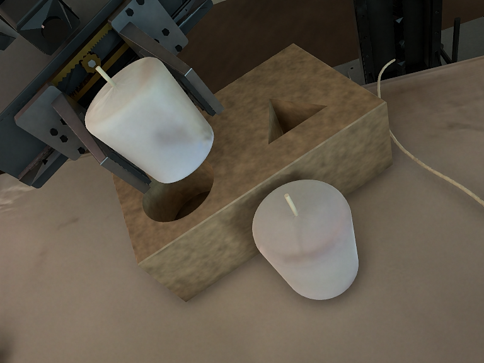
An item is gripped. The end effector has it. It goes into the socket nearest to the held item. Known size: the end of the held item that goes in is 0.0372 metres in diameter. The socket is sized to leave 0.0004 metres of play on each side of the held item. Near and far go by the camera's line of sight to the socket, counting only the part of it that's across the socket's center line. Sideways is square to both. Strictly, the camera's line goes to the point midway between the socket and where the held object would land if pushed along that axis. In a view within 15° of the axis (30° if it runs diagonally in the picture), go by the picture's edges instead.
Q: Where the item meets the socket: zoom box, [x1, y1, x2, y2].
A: [40, 0, 320, 280]
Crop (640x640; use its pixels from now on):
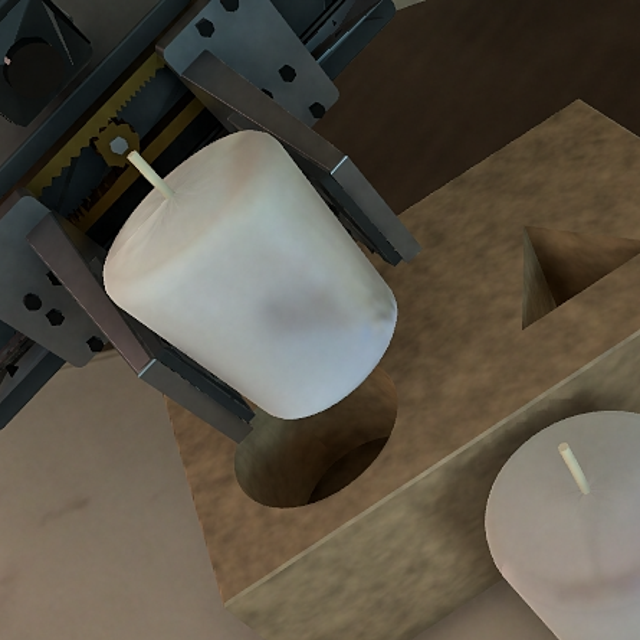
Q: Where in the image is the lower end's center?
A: x=330, y=351
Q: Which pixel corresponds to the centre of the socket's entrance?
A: x=314, y=429
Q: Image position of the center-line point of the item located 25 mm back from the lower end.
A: x=242, y=265
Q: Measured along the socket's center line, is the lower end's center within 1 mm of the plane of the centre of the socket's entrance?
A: No
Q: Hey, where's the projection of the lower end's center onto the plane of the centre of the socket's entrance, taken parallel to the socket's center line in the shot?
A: x=364, y=398
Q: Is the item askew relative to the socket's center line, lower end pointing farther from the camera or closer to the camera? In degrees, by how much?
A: 7 degrees closer
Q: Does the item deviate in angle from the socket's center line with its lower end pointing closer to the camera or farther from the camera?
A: Closer
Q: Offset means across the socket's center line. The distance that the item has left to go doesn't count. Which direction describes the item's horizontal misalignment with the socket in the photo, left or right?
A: Right
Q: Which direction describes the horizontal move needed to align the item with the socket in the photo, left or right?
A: Left
